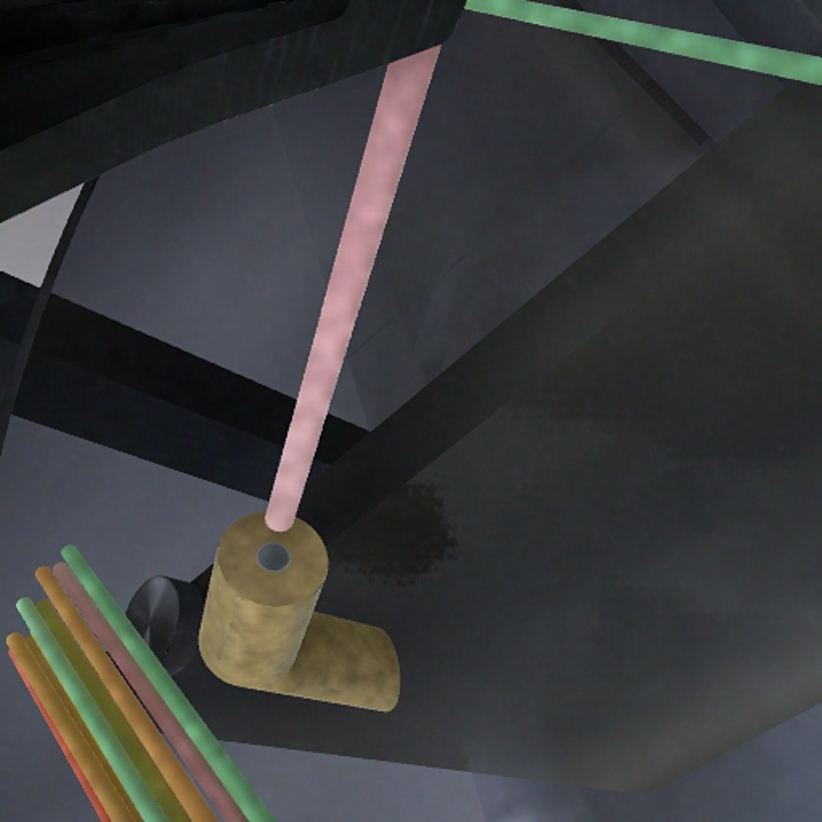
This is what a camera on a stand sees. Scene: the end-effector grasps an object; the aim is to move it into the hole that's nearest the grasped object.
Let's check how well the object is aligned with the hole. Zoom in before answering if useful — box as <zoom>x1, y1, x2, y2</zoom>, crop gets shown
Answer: <zoom>160, 420, 360, 620</zoom>
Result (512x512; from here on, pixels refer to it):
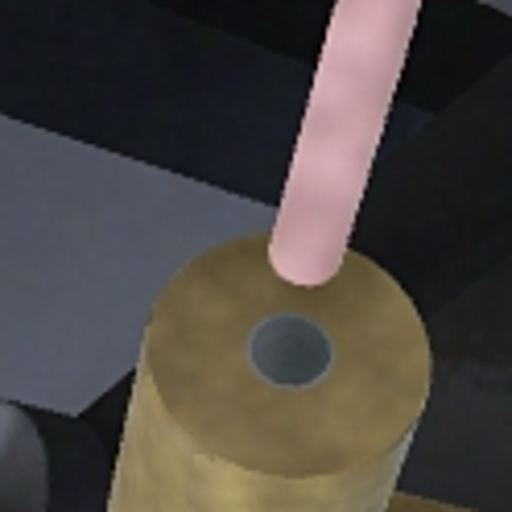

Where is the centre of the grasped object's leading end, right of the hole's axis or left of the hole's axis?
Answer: Left

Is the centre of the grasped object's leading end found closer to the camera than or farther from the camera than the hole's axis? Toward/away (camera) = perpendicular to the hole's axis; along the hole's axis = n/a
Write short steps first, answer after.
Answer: Leading end at [305, 254], hole at [290, 351]
Gap along the axis ≈ 10.6 mm
Pushed straight in, it lands at [285, 322]
Its miss has a component of 26.2 px farther from the camera
Scale that way ≈ 10.16 px/mm
Offset = 26.2 / 10.16 = 2.6 mm
=> Farther
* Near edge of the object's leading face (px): [296, 284]
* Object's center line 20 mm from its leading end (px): [346, 112]
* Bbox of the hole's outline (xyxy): [251, 317, 329, 385]
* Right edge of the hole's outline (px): [329, 361]
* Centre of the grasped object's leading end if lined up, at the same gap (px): [310, 283]
